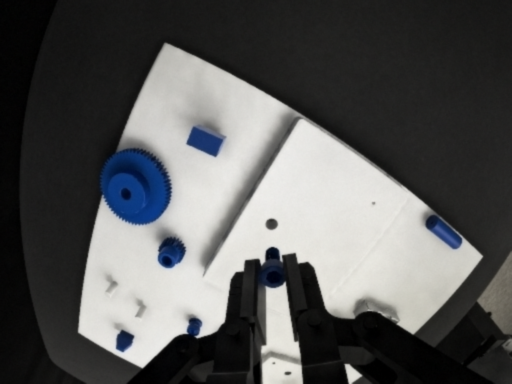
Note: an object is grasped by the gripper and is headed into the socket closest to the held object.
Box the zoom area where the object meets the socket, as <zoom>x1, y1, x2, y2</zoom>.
<zoom>210, 180, 310, 280</zoom>
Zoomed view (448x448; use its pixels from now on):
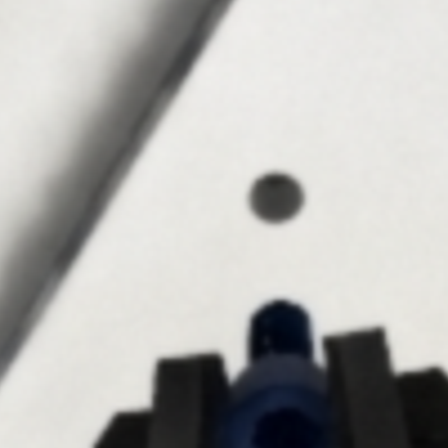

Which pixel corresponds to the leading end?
(279, 327)

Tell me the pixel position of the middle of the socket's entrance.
(275, 198)

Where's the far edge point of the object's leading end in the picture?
(281, 355)

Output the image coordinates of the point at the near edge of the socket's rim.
(274, 173)

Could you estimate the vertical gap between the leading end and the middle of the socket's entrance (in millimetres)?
42.6

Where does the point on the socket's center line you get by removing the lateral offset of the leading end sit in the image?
(284, 342)

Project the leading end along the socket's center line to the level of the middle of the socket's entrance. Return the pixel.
(271, 185)

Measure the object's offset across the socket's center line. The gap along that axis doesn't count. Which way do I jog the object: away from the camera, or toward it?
away

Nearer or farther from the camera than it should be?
nearer

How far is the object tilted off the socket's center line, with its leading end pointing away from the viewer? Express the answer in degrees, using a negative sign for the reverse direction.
8
